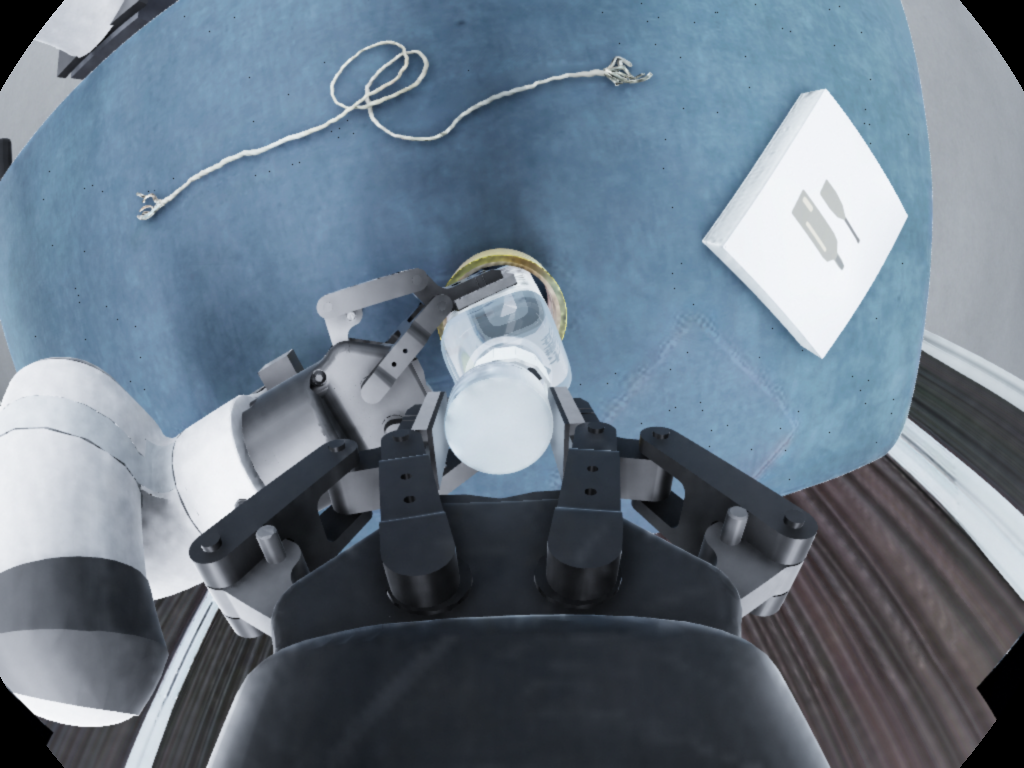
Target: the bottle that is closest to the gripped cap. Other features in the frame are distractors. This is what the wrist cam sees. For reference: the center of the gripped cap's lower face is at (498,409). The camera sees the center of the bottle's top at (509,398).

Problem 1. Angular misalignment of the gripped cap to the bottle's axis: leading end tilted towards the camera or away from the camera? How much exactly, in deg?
Away, 4°
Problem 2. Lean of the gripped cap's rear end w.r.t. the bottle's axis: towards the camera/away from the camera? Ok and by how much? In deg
Towards, 4°
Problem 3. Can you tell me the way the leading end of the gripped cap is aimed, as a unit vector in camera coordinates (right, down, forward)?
[-0.04, -0.33, 0.94]
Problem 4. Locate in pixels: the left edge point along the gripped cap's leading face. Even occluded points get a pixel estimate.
(448,411)
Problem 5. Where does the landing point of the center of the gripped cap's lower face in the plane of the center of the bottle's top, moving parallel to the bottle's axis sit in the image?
(498,406)
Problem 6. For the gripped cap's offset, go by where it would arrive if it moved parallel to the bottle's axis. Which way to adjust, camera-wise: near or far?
Near.
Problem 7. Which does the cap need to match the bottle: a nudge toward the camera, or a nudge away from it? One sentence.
It needs a nudge toward the camera.
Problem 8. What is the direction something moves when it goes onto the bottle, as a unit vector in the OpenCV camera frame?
[-0.03, -0.40, 0.92]
